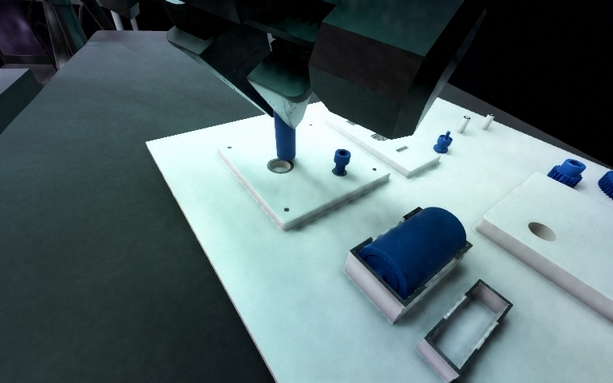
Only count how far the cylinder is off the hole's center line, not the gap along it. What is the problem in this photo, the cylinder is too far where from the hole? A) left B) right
B

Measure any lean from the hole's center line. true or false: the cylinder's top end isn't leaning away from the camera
true

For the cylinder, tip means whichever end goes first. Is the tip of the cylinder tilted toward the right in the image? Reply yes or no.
yes

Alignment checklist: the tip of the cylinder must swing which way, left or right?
left

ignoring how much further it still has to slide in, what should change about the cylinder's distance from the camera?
make it closer
